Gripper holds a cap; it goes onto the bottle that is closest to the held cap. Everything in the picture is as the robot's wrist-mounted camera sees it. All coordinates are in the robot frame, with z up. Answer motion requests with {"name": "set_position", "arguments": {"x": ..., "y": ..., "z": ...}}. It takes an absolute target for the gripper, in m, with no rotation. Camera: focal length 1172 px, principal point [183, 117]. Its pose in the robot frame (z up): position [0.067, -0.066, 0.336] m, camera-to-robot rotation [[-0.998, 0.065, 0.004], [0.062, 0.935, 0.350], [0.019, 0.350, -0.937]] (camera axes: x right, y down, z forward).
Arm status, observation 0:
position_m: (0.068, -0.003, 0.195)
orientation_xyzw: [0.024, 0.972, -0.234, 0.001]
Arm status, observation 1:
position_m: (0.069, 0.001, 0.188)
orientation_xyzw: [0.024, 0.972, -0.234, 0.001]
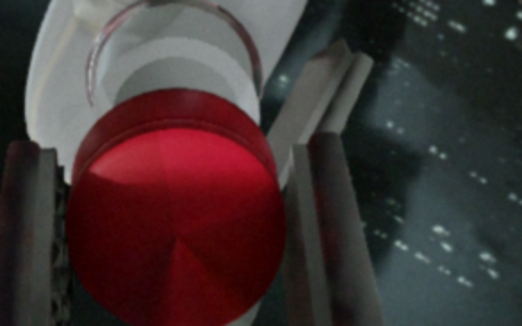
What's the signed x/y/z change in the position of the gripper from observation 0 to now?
(0.001, 0.004, -0.007)
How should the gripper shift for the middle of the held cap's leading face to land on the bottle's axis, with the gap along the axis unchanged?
{"name": "set_position", "arguments": {"x": 0.068, "y": -0.007, "z": 0.188}}
